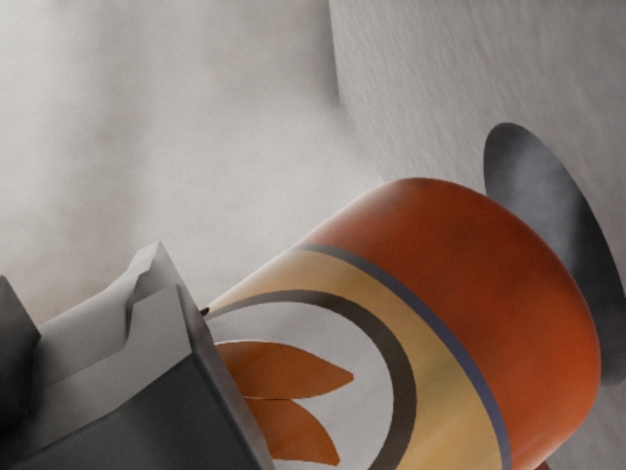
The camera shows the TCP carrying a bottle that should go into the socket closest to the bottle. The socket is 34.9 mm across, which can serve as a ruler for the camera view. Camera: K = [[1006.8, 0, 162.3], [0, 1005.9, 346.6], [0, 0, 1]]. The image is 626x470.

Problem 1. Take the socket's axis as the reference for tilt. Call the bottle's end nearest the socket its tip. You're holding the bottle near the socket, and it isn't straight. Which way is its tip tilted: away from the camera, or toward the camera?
away
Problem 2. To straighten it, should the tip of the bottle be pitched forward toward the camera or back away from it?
The tip should be pitched forward toward the camera.
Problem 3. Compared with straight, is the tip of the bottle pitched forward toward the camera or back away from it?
The tip is pitched back away from the camera.
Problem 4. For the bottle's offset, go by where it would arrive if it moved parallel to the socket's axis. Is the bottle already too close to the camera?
Yes
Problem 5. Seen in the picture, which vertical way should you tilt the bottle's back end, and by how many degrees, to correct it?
Up, 14°
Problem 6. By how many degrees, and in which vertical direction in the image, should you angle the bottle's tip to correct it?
14° down
